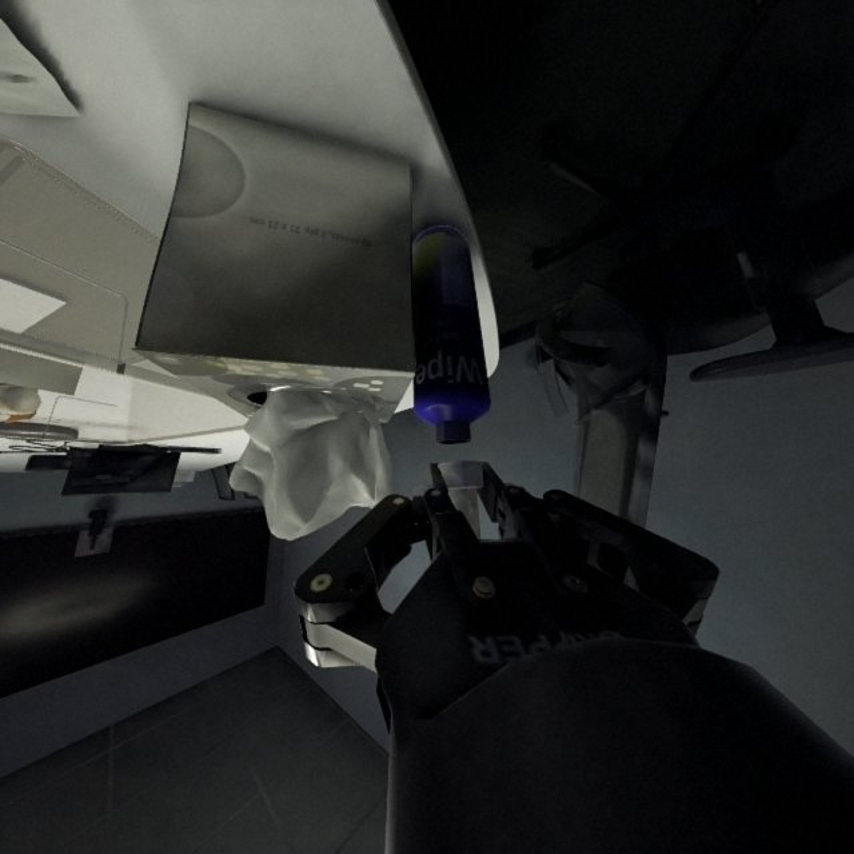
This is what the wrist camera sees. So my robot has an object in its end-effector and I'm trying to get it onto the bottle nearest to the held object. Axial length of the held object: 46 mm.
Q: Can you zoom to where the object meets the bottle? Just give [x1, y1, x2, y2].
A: [380, 410, 520, 550]
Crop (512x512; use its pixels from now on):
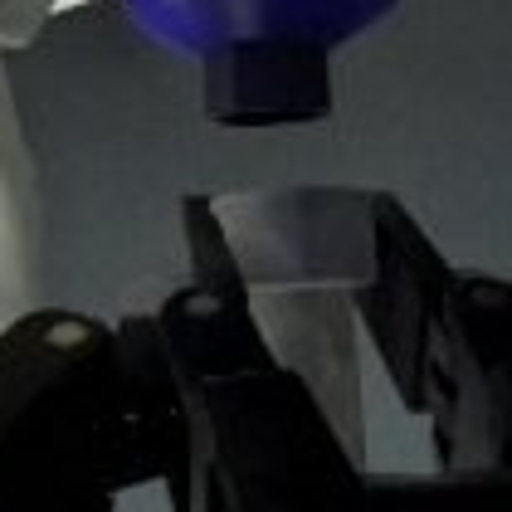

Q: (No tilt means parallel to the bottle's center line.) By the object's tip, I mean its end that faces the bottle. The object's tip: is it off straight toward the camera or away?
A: Away, by 5°.

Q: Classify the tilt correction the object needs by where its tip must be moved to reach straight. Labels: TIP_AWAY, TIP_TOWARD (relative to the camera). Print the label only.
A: TIP_TOWARD

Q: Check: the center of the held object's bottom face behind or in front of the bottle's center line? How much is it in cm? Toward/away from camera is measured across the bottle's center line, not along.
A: Unclear from this view: somewhere between 1.00 cm in front and 1.50 cm behind. A closer look or another angle would help.

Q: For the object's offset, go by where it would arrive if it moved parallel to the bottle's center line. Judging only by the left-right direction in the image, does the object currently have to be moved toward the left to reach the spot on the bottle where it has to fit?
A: Yes

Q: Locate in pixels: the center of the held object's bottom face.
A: (290, 199)

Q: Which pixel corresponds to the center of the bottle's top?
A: (270, 117)

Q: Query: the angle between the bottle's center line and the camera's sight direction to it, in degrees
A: 82 degrees

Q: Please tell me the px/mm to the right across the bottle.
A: 5.7

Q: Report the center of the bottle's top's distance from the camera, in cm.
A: 16.4 cm

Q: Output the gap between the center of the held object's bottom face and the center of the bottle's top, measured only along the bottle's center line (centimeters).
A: 1.41 cm

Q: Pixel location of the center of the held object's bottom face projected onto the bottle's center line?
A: (275, 198)

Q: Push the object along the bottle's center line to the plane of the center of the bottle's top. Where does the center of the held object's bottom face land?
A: (285, 120)

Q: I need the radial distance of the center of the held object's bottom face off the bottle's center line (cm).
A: 0.55 cm
